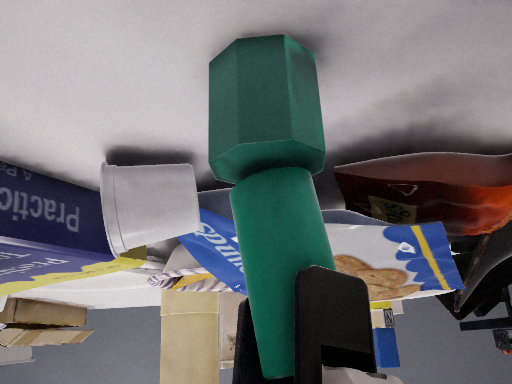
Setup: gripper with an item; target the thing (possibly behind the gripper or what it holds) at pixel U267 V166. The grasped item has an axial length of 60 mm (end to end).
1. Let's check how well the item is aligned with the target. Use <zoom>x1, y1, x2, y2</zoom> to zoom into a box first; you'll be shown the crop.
<zoom>140, 120, 340, 320</zoom>
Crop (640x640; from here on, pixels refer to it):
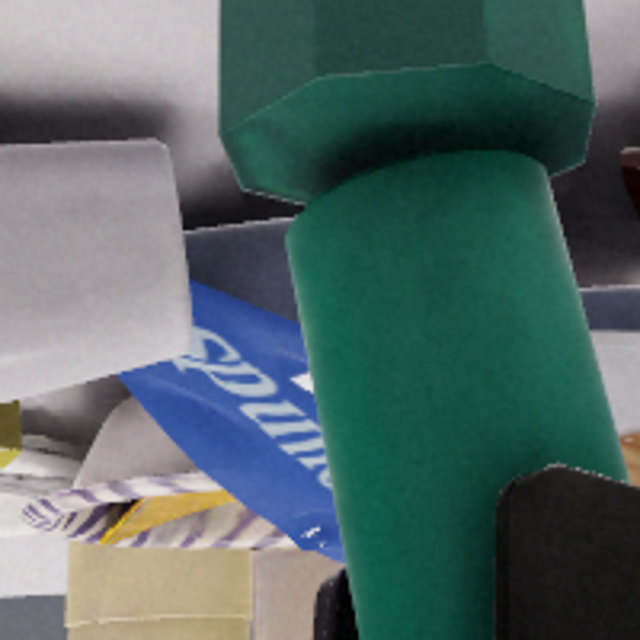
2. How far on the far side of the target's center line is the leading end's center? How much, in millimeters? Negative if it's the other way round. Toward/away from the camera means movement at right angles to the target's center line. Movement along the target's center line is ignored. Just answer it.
7.9
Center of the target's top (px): (409, 149)
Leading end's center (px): (414, 205)
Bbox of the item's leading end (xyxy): [283, 142, 544, 259]
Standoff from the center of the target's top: 3.3 mm
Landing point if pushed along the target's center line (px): (413, 177)
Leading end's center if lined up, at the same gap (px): (411, 178)
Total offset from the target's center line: 7.9 mm
